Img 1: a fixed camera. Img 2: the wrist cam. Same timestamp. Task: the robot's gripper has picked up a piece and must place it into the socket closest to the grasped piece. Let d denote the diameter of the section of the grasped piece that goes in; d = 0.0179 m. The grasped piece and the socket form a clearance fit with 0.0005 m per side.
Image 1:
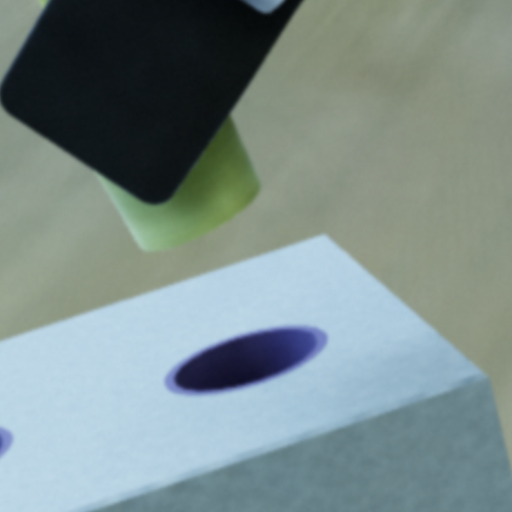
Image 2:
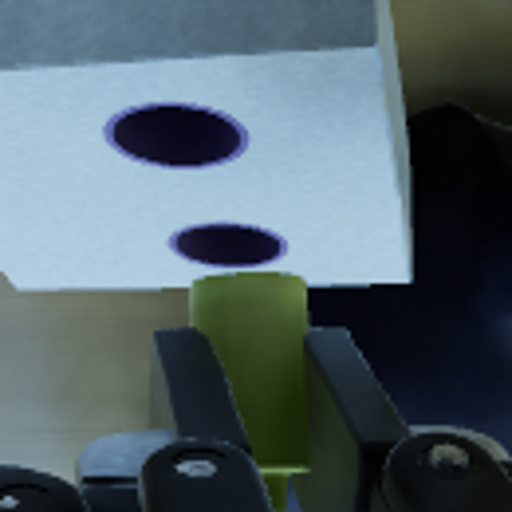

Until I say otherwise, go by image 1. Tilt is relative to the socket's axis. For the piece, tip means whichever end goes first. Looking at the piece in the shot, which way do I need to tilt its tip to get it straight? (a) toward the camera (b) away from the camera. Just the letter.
a
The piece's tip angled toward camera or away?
away
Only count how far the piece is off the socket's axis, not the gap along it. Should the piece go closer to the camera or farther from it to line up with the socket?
Farther
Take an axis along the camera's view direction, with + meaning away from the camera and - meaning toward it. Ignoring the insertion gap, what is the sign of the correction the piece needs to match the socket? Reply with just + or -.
+
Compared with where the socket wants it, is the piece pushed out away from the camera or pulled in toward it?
Pulled in
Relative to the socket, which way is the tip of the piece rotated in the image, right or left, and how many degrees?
Right, 11 degrees
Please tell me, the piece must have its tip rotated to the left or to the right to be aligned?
To the left.
